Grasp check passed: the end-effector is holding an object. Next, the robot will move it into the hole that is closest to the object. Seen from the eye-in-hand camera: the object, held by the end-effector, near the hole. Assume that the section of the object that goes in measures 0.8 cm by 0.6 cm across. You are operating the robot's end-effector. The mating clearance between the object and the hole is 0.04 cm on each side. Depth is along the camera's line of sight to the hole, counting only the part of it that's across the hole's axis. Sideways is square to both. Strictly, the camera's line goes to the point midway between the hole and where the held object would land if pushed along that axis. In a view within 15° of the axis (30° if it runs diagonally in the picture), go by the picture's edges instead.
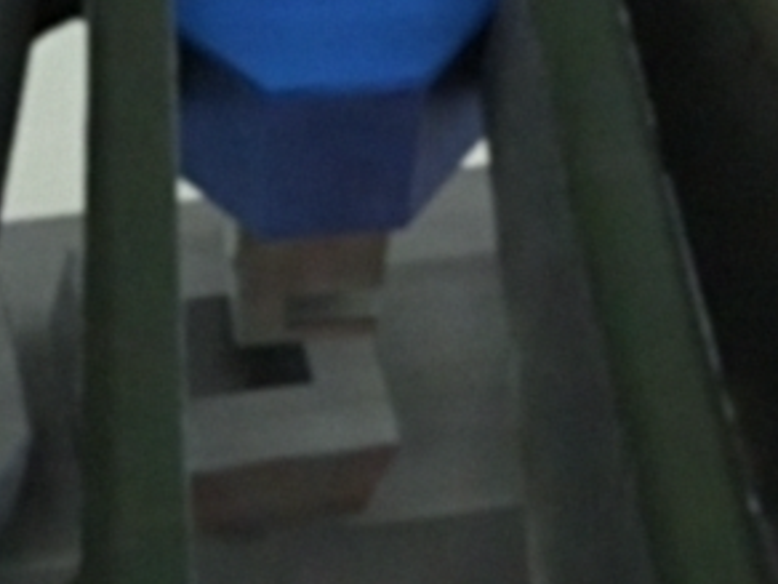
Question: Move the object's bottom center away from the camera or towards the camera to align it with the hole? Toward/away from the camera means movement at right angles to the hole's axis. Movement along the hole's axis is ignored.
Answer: Away

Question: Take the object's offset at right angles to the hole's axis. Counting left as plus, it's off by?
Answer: -2.4 mm

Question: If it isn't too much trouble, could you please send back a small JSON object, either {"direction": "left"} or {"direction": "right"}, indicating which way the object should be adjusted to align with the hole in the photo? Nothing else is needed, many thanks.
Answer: {"direction": "left"}

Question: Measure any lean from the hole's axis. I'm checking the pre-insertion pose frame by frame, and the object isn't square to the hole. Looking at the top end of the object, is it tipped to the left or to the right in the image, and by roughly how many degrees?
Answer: To the left, about 8°

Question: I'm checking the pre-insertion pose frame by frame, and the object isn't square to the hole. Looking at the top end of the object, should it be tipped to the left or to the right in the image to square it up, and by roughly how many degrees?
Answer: To the right, about 8°

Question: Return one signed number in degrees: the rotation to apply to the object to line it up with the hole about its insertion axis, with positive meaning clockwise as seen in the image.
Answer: -7

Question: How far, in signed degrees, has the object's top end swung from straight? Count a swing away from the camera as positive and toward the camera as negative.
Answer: -6°
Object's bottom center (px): (300, 292)
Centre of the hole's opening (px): (233, 342)
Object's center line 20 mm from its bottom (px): (310, 142)
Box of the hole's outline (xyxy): [153, 284, 315, 402]
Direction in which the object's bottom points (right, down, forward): [0.10, 0.47, 0.88]
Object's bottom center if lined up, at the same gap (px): (275, 241)
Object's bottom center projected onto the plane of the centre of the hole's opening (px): (257, 390)
